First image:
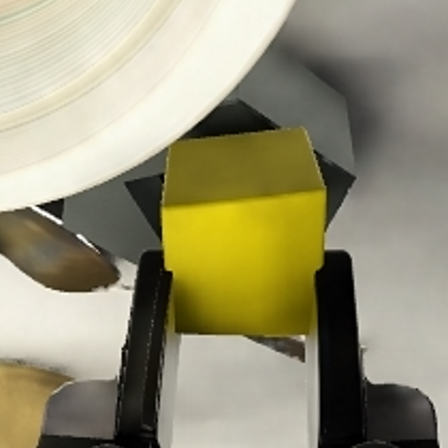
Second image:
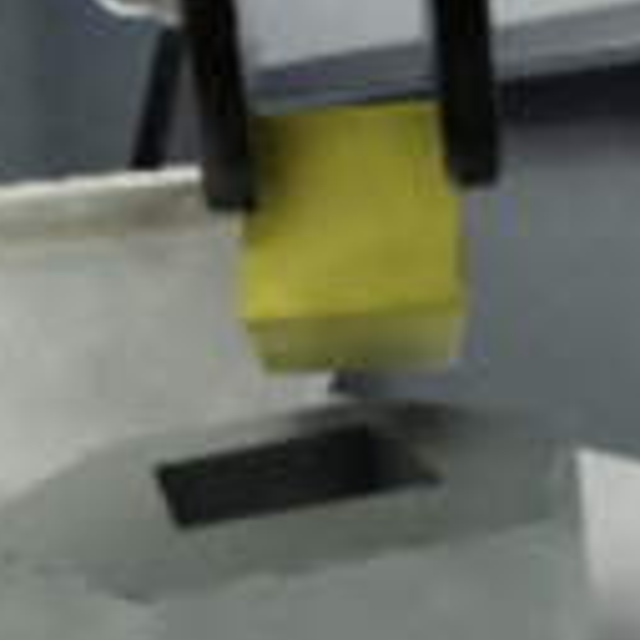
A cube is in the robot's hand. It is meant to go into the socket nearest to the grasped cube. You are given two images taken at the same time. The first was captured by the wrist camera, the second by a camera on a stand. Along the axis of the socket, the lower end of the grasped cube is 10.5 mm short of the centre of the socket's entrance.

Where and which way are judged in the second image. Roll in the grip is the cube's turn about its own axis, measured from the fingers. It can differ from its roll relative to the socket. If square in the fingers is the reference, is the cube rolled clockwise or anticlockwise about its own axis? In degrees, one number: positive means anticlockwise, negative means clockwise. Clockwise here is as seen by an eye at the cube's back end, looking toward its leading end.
1.1
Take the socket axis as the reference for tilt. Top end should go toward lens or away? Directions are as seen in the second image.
toward
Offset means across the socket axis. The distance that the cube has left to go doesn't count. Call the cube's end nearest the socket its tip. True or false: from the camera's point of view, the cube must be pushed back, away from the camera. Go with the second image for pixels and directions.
False
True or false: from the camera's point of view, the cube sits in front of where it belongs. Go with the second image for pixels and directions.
False
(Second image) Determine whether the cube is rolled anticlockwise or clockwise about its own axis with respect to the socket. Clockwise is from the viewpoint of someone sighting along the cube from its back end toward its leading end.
clockwise
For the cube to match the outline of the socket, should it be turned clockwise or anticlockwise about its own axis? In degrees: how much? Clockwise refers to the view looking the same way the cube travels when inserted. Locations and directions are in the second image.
15.5 degrees anticlockwise
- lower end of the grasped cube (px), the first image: (238, 196)
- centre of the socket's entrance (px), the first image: (200, 208)
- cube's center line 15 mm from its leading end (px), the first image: (241, 233)
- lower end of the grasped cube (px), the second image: (357, 347)
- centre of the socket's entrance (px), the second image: (287, 471)
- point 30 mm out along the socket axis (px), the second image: (263, 216)
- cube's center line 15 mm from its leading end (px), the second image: (354, 240)
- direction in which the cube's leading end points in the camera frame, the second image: [0.06, 0.90, -0.43]
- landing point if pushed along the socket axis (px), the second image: (365, 426)
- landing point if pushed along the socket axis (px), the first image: (238, 159)
